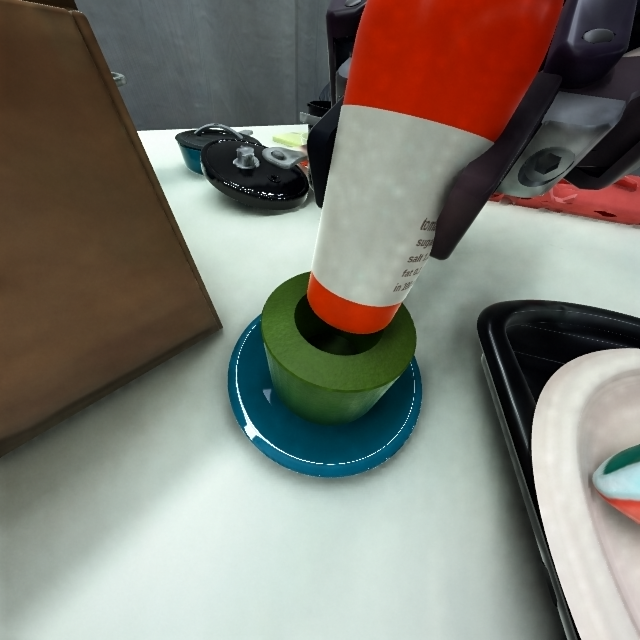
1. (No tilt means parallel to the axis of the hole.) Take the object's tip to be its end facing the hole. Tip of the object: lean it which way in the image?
Right
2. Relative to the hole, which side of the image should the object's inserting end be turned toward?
Right
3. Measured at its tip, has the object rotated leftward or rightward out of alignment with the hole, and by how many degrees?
Leftward, 4°
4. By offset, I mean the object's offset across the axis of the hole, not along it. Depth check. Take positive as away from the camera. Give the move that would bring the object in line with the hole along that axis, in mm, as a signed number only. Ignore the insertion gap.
-3.1
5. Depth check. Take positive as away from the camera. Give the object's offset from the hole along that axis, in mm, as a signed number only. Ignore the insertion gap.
+3.1
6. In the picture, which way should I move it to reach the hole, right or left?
left
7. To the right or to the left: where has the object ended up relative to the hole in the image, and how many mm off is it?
To the right, 2.2 mm
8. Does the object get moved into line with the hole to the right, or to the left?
left
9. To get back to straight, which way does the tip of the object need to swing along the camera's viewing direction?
Away from the camera
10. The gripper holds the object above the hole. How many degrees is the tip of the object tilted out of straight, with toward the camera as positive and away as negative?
+9°
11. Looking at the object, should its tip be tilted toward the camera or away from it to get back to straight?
away
